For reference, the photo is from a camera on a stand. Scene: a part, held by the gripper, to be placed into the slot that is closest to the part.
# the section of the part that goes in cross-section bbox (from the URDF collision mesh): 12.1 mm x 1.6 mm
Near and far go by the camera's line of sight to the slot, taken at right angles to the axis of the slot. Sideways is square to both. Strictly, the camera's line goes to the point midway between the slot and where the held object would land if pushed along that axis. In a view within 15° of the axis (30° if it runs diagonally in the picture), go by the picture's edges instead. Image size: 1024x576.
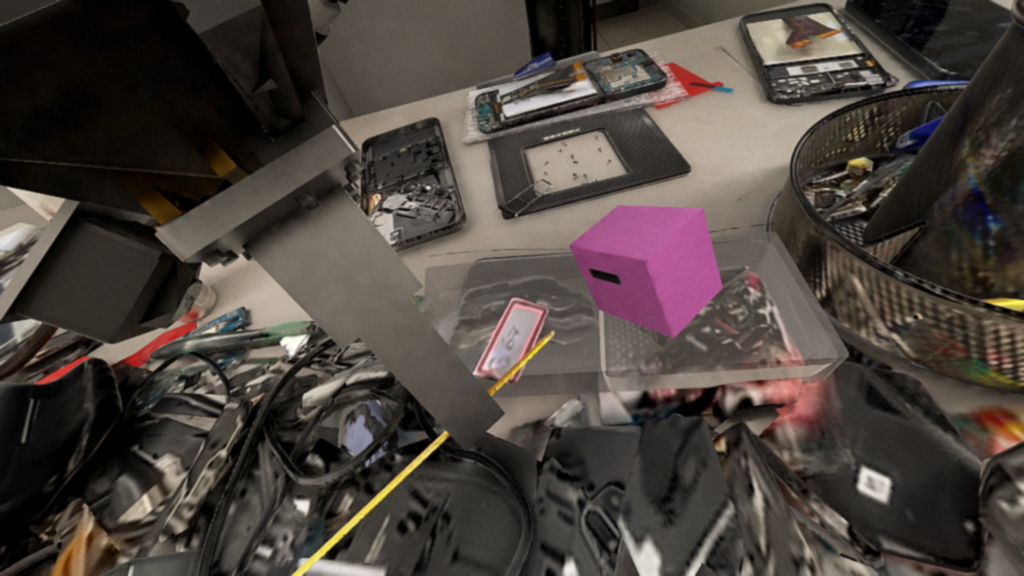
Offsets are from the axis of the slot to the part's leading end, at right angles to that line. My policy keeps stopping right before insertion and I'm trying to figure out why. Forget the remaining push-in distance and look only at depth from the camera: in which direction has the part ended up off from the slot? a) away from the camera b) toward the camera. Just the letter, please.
a

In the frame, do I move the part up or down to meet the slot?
up
